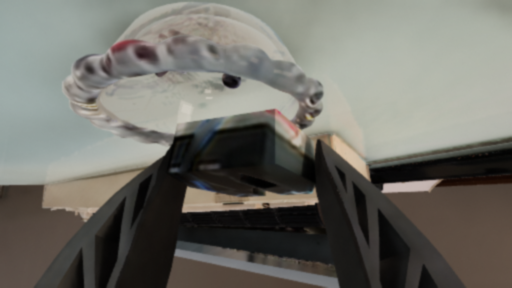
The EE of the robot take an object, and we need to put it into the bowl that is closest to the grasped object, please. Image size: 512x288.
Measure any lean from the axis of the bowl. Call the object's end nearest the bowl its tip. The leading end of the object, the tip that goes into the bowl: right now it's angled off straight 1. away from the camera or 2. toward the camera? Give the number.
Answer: 1

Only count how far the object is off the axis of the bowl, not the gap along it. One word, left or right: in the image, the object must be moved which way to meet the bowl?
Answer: left

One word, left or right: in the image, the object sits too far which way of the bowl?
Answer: right

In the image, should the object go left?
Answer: Yes

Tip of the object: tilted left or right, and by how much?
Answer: Right by 2.8°

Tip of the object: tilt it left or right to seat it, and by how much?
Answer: Left by 2.8°
